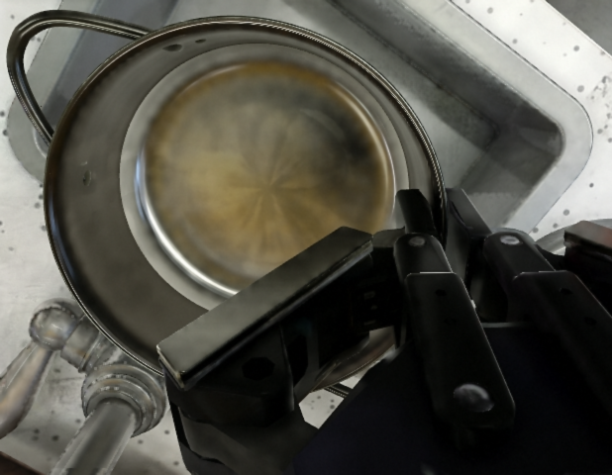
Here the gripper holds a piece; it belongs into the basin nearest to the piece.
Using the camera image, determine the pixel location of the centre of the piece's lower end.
x=267, y=187
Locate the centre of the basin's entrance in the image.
x=298, y=140
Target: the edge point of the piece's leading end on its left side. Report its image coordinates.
x=150, y=186
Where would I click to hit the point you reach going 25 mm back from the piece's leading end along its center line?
x=259, y=203
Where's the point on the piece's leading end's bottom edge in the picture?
x=271, y=294
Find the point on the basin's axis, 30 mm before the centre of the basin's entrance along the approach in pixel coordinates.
x=295, y=147
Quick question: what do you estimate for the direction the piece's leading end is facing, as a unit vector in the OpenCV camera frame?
[0.03, -0.35, 0.94]
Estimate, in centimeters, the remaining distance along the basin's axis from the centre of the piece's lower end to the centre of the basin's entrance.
Can't tell exactly when looking along the axis: roughly 2.00 to 4.60 cm. A side view would settle it.
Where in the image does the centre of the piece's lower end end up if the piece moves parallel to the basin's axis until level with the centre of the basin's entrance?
x=275, y=173
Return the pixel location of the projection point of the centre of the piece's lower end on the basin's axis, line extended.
x=294, y=148
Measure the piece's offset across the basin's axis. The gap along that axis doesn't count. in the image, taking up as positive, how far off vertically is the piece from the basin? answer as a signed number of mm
-16.8 mm
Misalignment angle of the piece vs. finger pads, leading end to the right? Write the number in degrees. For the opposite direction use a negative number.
1
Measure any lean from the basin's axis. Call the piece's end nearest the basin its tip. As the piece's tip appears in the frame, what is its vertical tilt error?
Tip tilted up
